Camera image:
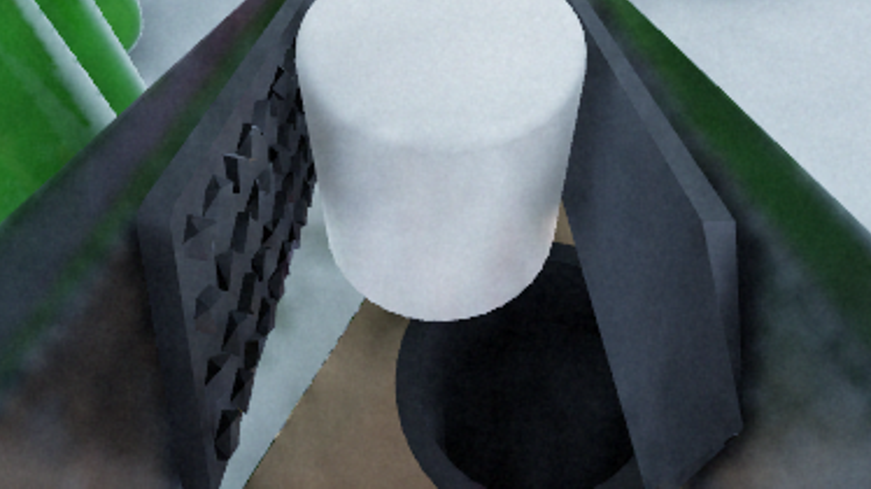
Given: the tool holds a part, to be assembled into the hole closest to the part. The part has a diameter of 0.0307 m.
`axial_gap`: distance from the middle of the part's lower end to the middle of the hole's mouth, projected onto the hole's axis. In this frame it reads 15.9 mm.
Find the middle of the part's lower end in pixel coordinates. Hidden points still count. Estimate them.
(441,217)
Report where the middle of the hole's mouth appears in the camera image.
(534,364)
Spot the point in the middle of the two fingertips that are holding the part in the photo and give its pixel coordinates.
(440,75)
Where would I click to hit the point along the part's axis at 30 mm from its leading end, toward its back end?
(441,57)
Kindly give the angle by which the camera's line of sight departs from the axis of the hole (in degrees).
24°
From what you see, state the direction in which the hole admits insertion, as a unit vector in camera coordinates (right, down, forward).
[0.17, 0.72, 0.67]
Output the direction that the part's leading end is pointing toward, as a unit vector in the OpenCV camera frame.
[-0.01, 0.72, 0.70]
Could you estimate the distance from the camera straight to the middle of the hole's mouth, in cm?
10.1 cm
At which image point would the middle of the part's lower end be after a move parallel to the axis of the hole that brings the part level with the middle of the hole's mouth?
(460,277)
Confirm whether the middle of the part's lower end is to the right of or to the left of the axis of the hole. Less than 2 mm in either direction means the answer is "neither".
Left
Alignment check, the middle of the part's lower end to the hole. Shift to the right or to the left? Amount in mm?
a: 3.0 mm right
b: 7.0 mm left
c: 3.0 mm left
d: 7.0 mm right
d
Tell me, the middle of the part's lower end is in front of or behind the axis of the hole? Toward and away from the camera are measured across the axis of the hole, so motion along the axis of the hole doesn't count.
Behind
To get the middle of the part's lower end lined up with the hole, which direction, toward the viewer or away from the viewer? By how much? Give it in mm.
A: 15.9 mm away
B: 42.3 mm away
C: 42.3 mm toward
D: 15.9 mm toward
D
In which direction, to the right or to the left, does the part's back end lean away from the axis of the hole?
Right
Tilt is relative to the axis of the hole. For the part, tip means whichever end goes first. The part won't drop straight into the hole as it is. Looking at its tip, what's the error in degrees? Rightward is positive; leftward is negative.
-10°
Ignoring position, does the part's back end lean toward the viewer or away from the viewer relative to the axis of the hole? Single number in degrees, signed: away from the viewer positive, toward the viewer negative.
-4
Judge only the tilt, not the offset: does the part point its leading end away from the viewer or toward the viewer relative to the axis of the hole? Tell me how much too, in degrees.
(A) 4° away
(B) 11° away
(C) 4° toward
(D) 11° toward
A
